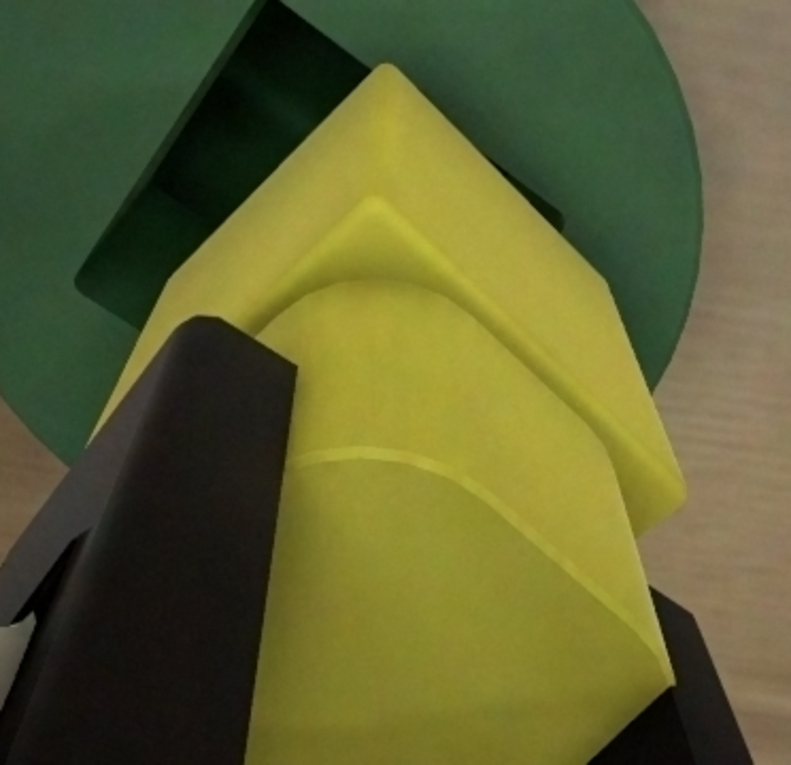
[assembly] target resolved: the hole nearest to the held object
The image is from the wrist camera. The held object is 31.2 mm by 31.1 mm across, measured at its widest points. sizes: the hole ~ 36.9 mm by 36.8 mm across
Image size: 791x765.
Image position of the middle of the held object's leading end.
(388, 285)
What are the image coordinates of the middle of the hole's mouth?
(315, 253)
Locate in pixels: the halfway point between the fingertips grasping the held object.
(361, 592)
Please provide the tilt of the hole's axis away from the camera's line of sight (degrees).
22
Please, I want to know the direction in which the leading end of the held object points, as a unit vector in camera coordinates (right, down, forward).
[-0.02, -0.46, 0.89]
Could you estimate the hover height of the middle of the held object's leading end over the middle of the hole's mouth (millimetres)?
5.5
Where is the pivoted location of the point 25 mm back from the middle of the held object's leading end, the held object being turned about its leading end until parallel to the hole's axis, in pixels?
(372, 408)
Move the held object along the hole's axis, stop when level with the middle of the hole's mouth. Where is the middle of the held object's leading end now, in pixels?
(390, 264)
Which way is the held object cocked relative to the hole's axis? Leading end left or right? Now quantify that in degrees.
2° left
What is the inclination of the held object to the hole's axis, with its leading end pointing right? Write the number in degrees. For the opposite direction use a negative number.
-2
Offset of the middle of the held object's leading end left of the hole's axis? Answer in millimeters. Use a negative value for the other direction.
-7.7
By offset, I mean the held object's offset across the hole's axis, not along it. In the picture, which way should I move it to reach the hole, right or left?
left
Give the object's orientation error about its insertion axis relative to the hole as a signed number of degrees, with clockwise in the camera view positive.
9°
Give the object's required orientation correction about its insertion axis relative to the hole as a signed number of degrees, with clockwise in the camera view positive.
-9°
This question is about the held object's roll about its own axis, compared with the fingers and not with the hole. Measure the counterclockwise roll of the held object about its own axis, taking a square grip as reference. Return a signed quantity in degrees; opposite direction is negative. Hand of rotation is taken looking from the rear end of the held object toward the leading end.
-9
